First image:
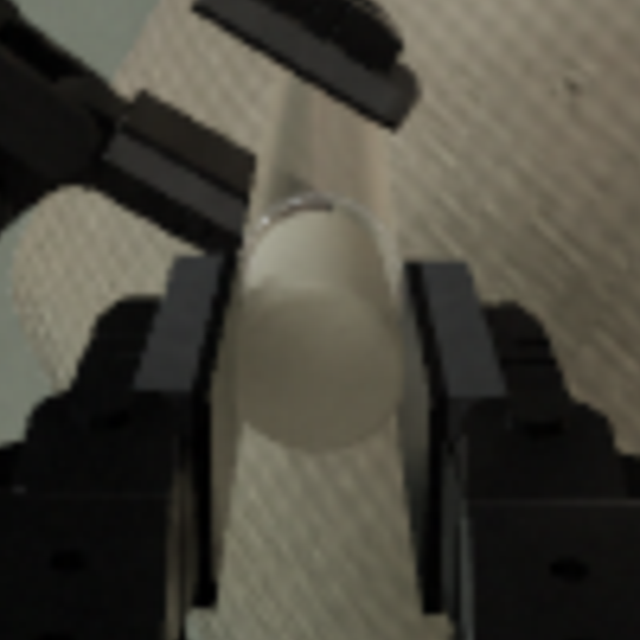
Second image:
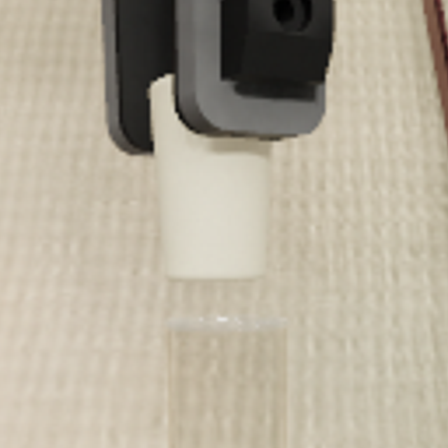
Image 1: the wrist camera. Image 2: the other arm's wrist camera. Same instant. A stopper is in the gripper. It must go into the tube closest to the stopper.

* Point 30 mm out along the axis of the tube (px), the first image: (315, 367)
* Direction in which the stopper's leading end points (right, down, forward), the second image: [0.02, 0.99, 0.16]
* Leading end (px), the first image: (317, 271)
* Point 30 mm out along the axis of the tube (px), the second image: (223, 125)
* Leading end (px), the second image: (215, 280)
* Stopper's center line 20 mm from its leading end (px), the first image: (316, 336)
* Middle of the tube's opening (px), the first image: (319, 269)

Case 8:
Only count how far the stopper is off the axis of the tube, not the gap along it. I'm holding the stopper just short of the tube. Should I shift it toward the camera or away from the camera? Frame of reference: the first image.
I should shift it away from the camera.

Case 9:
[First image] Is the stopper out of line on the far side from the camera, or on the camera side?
On the camera side, 2.0 mm.
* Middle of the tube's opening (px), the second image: (226, 319)
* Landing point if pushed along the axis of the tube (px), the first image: (318, 254)
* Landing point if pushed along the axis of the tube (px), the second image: (215, 320)
